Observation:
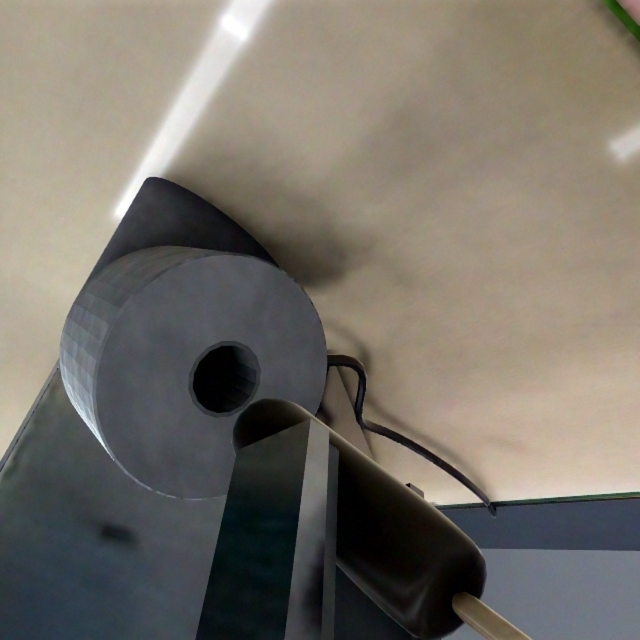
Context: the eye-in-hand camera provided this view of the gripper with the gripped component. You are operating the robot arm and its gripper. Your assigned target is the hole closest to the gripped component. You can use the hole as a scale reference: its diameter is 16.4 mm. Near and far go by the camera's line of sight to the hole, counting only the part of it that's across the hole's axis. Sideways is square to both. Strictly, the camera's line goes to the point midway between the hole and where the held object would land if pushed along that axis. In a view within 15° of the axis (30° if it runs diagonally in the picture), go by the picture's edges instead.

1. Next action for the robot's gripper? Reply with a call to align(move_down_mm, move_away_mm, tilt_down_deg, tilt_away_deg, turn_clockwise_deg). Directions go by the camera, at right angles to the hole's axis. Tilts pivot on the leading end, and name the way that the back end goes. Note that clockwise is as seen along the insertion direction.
align(-5.1, 2.1, -5, 0, 0)
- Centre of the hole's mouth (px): [225, 379]
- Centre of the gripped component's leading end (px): [260, 427]
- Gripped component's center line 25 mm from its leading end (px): [327, 486]
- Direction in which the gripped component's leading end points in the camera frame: [-0.52, -0.22, 0.83]
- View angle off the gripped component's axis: 35.0°
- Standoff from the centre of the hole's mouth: 26 mm
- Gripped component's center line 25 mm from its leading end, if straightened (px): [335, 475]
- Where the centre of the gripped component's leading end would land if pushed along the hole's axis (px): [207, 393]
